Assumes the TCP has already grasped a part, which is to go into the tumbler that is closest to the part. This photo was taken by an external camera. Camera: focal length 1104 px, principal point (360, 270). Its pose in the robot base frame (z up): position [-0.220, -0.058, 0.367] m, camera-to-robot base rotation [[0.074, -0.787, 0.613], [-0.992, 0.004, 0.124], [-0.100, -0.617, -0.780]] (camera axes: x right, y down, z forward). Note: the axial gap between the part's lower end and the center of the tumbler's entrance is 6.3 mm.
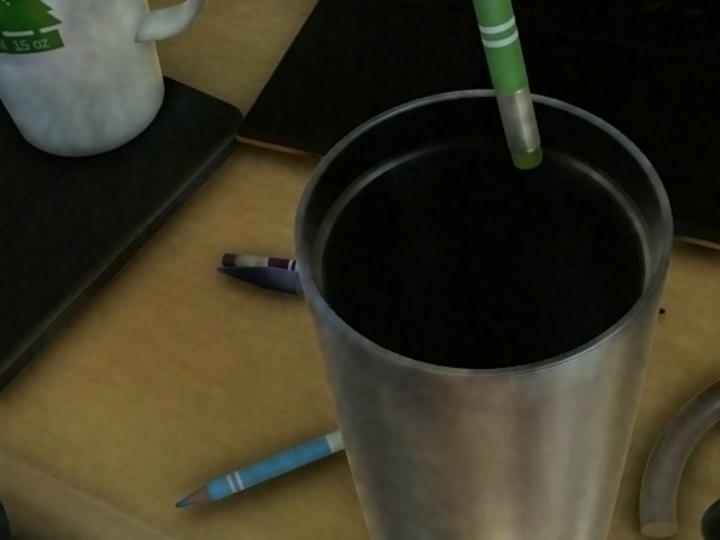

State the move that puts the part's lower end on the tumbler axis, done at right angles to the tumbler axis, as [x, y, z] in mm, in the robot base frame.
[-9.3, 10.3, 0.0]

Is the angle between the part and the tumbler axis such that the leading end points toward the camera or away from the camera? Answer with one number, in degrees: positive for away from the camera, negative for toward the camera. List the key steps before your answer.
Leading end at (528, 163)
30 mm back along its center line: (500, 37)
If it were straight, that would be at (531, 53)
The difference has a component of 21.3 px away from the camera
At about 3.46 px/mm, that's 21.3 / 3.46 = 6.2 mm
Its top leans asin(6.2 / 30) = 12° that way, so its leading end points toward the camera
So: -12

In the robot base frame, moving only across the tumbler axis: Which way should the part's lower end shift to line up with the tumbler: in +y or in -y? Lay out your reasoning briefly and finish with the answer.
Move right ≈ -10.2 mm, along [-0.01, -1.00, 0.00]
Move away from the camera ≈ -9.4 mm, along [1.00, -0.01, 0.00]
y: -10.2 × -1.0 + -9.4 × -0.01 = 10.3 mm
So: +y

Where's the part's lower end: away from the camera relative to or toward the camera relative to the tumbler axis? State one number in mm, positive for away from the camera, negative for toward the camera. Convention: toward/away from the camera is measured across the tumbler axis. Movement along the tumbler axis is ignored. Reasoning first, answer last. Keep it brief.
Leading end at (528, 163), tumbler at (479, 217)
Gap along the axis ≈ 6.3 mm
Pushed straight in, it lands at (528, 183)
Its miss has a component of 33.1 px away from the camera
Scale that way ≈ 3.52 px/mm
Offset = 33.1 / 3.52 = 9.4 mm
So: 9.4

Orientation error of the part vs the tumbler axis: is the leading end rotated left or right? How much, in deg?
Right, 11°

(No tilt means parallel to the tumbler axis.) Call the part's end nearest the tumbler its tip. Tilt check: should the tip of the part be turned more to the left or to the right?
left

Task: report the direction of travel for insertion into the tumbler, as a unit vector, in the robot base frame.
[0.00, 0.00, -1.00]

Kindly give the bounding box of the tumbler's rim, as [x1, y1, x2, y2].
[301, 94, 664, 366]

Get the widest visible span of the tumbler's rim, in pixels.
363 px

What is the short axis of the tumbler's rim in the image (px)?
272 px

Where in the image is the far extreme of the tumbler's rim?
(482, 92)

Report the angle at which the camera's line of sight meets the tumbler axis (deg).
41°

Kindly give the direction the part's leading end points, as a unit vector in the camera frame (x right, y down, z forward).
[0.28, 0.75, 0.60]

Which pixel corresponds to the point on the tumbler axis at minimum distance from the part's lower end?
(479, 197)
